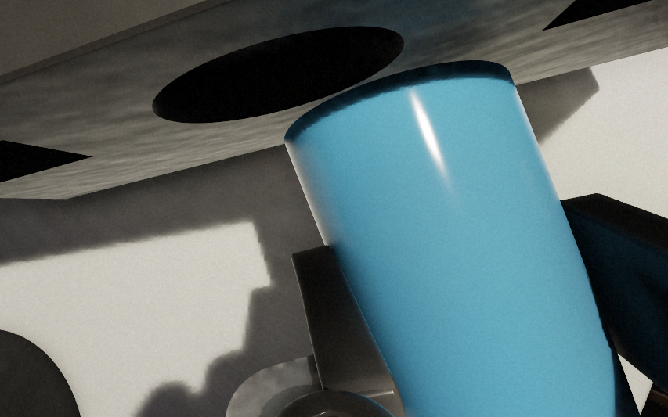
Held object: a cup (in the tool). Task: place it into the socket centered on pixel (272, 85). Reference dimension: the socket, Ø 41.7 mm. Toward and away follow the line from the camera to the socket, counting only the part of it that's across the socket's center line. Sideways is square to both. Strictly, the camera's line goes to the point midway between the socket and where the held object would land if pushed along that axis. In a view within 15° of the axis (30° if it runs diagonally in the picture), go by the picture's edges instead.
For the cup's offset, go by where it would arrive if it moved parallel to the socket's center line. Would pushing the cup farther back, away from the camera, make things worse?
Yes
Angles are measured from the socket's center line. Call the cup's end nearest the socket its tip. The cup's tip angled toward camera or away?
away
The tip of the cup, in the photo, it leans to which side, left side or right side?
left
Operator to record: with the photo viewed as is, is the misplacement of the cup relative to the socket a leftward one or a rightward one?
Rightward
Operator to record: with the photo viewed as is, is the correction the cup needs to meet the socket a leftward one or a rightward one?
Leftward
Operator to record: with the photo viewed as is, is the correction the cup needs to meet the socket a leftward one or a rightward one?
Leftward
